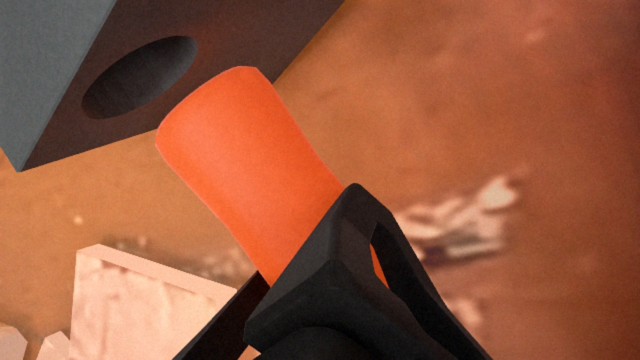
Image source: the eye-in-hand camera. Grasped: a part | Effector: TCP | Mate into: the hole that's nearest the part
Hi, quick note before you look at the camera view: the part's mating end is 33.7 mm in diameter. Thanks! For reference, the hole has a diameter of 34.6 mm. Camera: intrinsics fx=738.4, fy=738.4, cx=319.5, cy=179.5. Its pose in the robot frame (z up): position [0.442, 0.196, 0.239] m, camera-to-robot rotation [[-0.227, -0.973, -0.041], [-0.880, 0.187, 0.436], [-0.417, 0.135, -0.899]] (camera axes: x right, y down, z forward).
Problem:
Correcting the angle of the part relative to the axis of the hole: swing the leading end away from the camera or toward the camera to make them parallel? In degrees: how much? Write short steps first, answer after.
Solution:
Leading end at [201, 100]
30 mm back along its center line: [272, 191]
If it were straight, that would be at [265, 194]
The difference has a component of 2.2 px away from the camera
At about 0.66 px/mm, that's 2.2 / 0.66 = 3.3 mm
Its rear end leans asin(3.3 / 30) = 6° that way, so its leading end points toward the camera
Answer: 6° away
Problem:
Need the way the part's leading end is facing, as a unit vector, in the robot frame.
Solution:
[0.90, 0.41, 0.13]
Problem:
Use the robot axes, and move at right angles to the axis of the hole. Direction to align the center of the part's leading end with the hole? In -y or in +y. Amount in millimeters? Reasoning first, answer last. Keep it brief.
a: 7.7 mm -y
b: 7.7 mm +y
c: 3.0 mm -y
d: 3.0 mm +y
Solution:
Move right ≈ -9.7 mm, along [0.36, -0.79, -0.51]
Move away from the camera ≈ 0.1 mm, along [-0.21, 0.46, -0.86]
y: -9.7 × -0.79 + 0.1 × 0.46 = 7.7 mm
Answer: b
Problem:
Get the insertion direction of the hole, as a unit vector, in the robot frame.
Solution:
[0.91, 0.41, 0.00]
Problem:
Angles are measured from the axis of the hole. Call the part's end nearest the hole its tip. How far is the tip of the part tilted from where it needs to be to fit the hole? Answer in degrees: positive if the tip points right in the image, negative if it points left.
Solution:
-4°
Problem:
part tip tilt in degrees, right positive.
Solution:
-4
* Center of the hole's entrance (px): [141, 78]
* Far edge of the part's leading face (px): [206, 111]
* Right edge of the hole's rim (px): [197, 42]
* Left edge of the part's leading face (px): [152, 137]
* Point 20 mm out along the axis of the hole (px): [182, 140]
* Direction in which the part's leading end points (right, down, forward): [-0.62, -0.78, 0.03]
